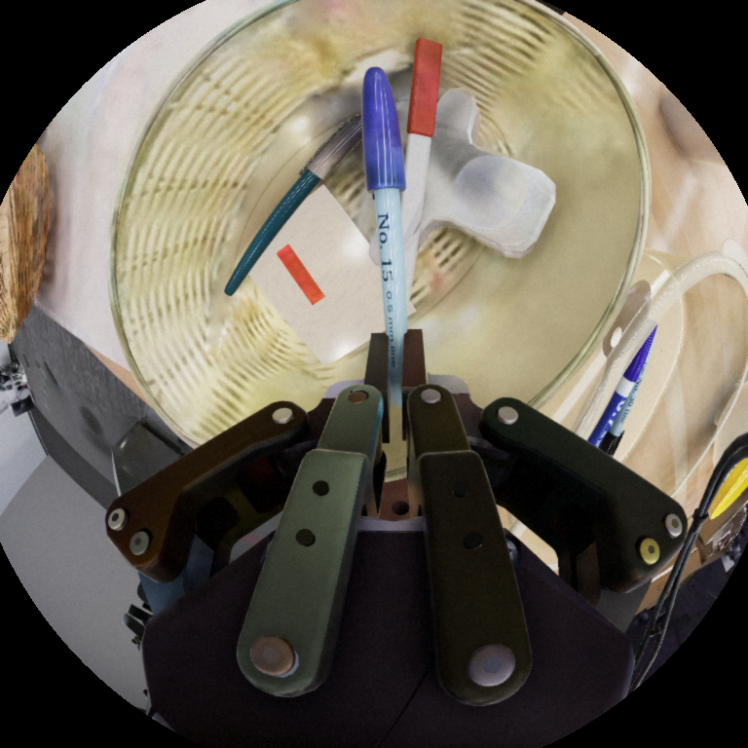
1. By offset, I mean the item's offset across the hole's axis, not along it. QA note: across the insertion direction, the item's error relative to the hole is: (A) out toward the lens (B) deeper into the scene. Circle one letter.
B
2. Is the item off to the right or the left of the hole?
It's off to the left.
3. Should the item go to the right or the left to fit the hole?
It should go to the right.
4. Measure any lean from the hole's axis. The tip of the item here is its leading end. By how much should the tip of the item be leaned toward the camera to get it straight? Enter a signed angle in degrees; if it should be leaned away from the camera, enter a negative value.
-3.5°
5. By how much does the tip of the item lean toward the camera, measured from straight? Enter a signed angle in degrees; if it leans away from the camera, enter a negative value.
3.5°
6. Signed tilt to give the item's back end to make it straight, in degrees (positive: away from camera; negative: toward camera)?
-3.5°
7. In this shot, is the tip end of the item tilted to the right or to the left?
It's tilted to the right.
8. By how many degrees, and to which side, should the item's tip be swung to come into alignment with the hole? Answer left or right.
5.0 degrees, left
